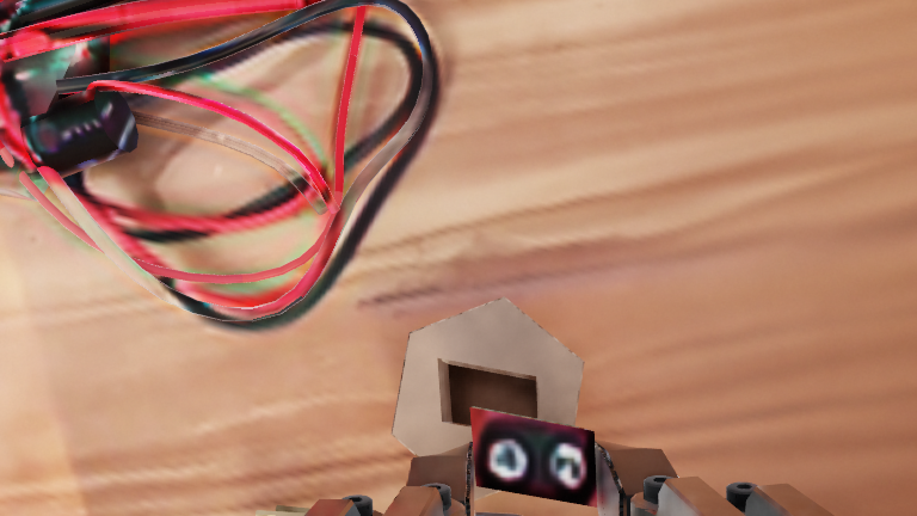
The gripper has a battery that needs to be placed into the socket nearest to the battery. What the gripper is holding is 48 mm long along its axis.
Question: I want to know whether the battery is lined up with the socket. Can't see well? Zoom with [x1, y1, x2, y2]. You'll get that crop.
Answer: [390, 186, 720, 516]
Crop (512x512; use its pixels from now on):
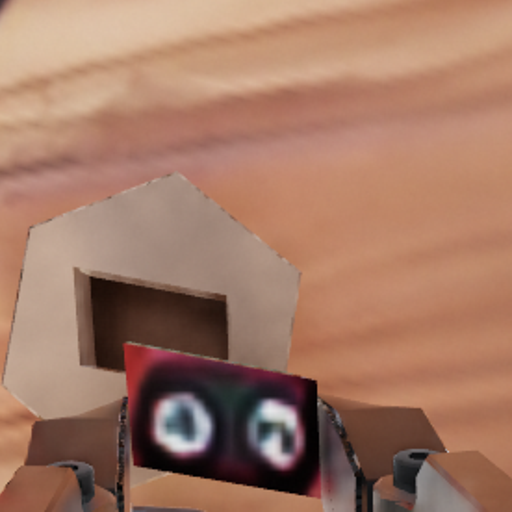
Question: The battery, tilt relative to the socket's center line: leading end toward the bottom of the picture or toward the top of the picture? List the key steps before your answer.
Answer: Leading end at (209, 404)
30 mm back along its center line: (216, 415)
If it were straight, that would be at (203, 409)
The difference has a component of 5.6 px toward the bottom of the picture
At about 6.99 px/mm, that's 5.6 / 6.99 = 0.8 mm
Its tail end leans asin(0.8 / 30) = 2° that way, so its leading end points toward the top of the picture
=> up
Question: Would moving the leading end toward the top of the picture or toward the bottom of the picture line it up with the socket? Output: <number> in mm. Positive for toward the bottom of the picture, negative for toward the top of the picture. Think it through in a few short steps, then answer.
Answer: Leading end at (209, 404), socket at (150, 328)
Gap along the axis ≈ 9.8 mm
Pushed straight in, it lands at (210, 403)
Its miss has a component of 74.8 px toward the bottom of the picture
Scale that way ≈ 5.9 px/mm
Offset = 74.8 / 5.9 = 12.7 mm
=> -12.7
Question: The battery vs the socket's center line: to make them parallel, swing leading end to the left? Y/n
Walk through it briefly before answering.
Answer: Leading end at (209, 404)
30 mm back along its center line: (216, 415)
If it were straight, that would be at (203, 409)
The difference has a component of 13.1 px to the right
At about 6.88 px/mm, that's 13.1 / 6.88 = 1.9 mm
Its tail end leans asin(1.9 / 30) = 4° that way, so its leading end points to the left
=> no
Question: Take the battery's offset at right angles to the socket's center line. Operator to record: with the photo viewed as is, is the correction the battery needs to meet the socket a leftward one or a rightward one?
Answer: Leftward
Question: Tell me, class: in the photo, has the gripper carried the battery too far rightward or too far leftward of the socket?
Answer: It has carried it too far rightward.
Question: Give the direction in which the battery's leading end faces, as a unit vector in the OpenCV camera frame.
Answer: [0.03, 0.14, 0.99]
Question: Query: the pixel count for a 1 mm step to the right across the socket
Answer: 5.8
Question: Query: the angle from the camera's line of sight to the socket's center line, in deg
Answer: 4
